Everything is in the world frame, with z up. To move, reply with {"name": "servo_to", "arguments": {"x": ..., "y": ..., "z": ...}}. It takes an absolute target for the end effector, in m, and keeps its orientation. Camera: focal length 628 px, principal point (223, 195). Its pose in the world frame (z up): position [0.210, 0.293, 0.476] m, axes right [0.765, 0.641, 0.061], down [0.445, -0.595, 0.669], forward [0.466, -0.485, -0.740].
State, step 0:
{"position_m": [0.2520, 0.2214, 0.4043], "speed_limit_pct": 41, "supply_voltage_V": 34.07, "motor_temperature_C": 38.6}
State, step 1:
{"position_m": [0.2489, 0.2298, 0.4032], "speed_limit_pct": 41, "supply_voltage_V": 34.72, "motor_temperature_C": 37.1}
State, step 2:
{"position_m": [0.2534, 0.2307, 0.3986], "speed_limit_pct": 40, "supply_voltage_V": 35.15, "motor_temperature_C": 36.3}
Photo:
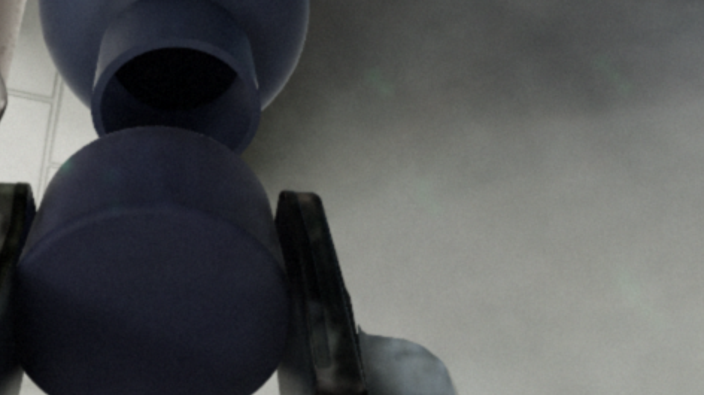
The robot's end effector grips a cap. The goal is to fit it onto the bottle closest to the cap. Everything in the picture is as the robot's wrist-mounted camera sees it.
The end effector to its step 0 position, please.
{"name": "servo_to", "arguments": {"x": 0.2520, "y": 0.2214, "z": 0.4043}}

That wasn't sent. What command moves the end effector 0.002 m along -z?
{"name": "servo_to", "arguments": {"x": 0.2534, "y": 0.2307, "z": 0.3966}}

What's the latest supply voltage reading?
35.15 V

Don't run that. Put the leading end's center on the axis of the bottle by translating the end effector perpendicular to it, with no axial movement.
{"name": "servo_to", "arguments": {"x": 0.2536, "y": 0.2366, "z": 0.3986}}
